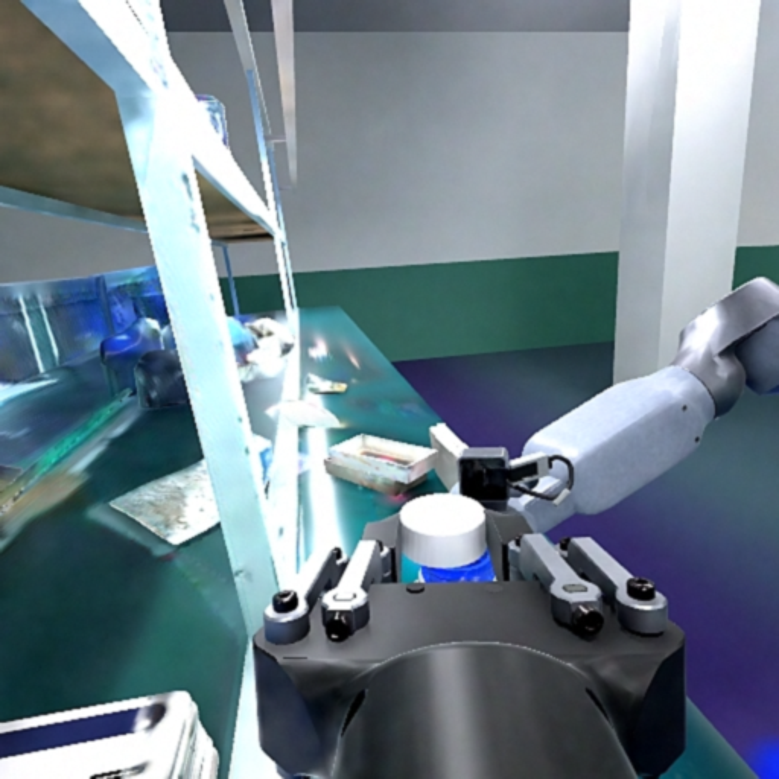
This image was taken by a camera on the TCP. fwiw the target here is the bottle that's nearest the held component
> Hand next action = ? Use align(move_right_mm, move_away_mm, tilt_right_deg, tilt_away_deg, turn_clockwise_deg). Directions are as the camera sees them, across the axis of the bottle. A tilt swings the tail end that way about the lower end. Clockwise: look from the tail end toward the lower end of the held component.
align(5.8, 1.8, 0, -1, 0)
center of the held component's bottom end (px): (443, 544)
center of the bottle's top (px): (457, 550)
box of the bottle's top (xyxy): [422, 532, 493, 571]
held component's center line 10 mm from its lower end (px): (442, 522)
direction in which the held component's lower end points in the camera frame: [0.06, 0.97, 0.23]
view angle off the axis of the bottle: 58°
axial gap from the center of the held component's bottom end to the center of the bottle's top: 4 mm
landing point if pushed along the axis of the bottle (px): (443, 552)
